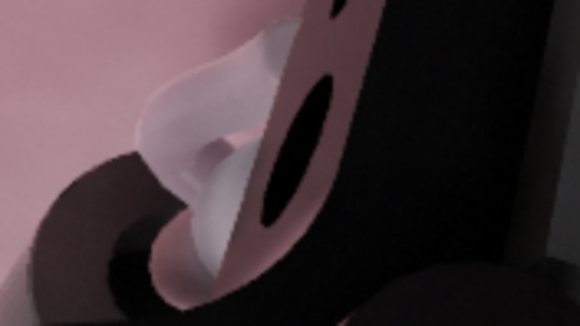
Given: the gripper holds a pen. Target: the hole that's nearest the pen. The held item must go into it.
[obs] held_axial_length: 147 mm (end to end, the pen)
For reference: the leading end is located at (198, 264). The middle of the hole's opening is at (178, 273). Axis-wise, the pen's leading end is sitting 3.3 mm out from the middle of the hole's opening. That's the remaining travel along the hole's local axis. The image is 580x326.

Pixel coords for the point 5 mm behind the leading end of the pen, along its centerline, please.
(211, 254)
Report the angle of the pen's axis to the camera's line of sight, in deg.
18
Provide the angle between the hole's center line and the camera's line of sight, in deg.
29
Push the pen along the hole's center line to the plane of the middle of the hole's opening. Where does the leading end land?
(187, 277)
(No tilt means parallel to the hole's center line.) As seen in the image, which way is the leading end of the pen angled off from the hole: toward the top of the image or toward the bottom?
top
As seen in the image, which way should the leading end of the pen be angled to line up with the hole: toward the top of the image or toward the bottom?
bottom
